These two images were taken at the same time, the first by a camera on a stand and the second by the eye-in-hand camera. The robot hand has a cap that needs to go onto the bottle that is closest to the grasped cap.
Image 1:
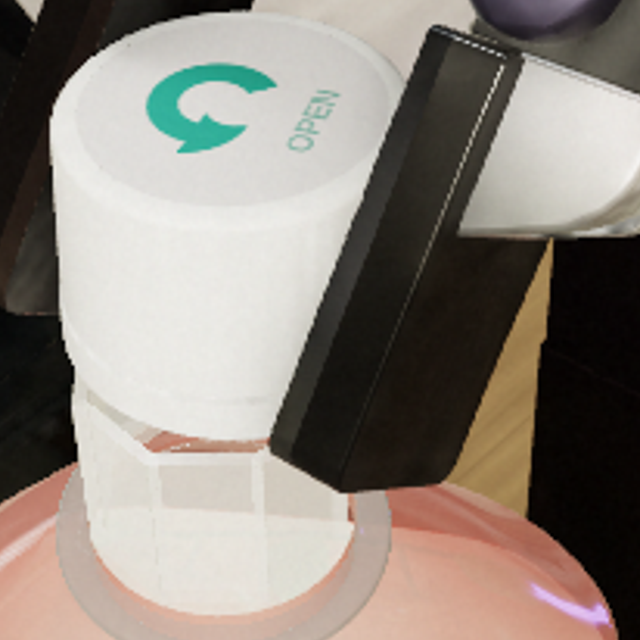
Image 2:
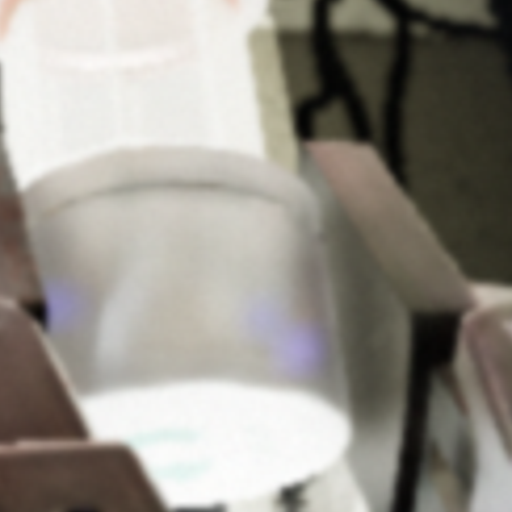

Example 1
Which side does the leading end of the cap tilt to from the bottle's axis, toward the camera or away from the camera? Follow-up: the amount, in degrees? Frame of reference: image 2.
4° away
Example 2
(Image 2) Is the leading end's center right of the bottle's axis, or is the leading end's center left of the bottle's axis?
Right
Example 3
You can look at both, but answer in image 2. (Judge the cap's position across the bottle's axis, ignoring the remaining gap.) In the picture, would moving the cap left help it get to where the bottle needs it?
Yes
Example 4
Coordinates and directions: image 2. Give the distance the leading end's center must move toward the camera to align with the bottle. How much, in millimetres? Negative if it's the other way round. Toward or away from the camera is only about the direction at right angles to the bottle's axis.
-2.5
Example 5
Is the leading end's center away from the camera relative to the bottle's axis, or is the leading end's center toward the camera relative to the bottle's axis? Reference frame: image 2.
Toward
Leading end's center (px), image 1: (235, 317)
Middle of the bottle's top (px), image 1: (209, 362)
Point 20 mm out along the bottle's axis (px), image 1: (197, 199)
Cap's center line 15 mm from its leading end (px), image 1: (233, 184)
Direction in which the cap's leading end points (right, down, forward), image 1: [0.12, 0.73, 0.68]
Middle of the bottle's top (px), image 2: (137, 196)
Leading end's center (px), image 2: (157, 223)
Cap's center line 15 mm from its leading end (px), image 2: (174, 367)
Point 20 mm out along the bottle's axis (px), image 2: (160, 389)
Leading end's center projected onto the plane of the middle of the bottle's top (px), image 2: (152, 184)
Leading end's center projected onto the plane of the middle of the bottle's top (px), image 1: (237, 350)
